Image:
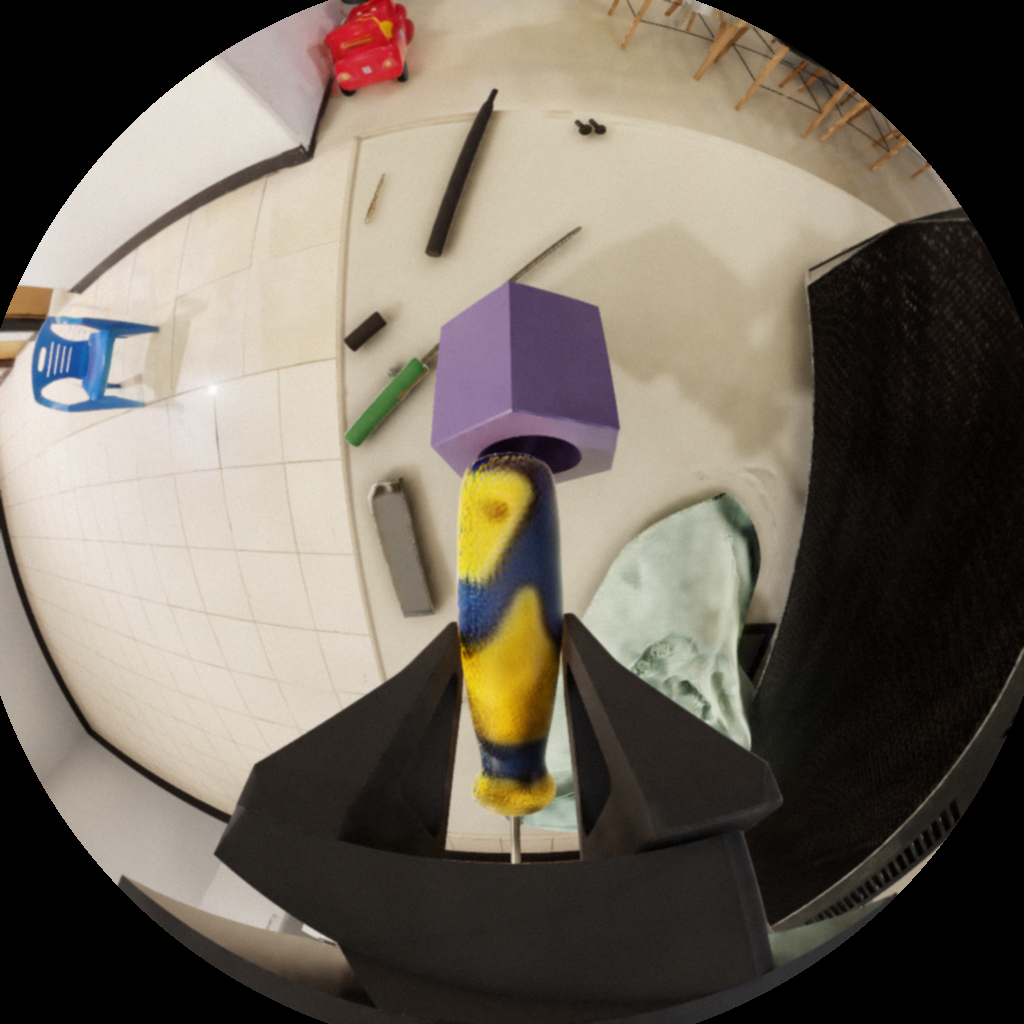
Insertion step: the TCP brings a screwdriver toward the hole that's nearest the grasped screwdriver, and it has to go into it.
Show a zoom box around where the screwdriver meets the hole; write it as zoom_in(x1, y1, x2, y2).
zoom_in(260, 360, 750, 850)
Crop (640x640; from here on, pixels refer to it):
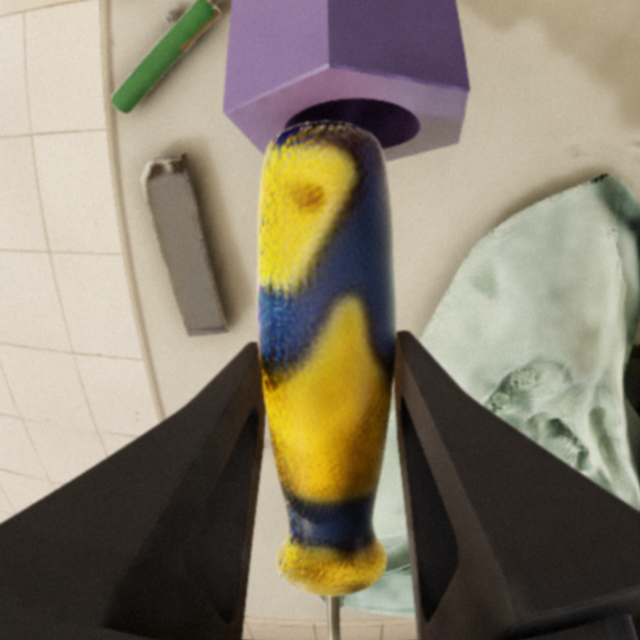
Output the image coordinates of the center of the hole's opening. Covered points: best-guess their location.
(352, 129)
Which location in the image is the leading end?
(323, 131)
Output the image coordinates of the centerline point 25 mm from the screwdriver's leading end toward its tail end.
(325, 238)
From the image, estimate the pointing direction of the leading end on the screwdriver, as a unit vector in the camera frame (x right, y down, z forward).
[-0.02, -0.98, 0.17]
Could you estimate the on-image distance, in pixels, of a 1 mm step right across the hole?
4.2
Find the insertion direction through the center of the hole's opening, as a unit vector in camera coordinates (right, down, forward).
[-0.02, -0.97, 0.25]
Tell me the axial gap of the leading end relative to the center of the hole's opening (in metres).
0.0013 m
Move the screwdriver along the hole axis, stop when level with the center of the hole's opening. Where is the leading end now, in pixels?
(323, 126)
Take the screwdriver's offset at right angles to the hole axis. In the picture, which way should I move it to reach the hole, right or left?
right
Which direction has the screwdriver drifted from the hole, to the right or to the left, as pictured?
It has drifted to the left.
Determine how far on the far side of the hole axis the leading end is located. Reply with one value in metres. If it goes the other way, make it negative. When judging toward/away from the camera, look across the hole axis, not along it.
-0.0023
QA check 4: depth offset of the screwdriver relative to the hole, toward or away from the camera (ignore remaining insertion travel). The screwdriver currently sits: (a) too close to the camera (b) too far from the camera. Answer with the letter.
a
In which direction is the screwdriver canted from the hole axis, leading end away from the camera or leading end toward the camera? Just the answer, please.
toward
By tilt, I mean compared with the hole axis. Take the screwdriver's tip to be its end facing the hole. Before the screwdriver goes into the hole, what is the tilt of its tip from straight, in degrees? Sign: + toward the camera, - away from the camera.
+4°
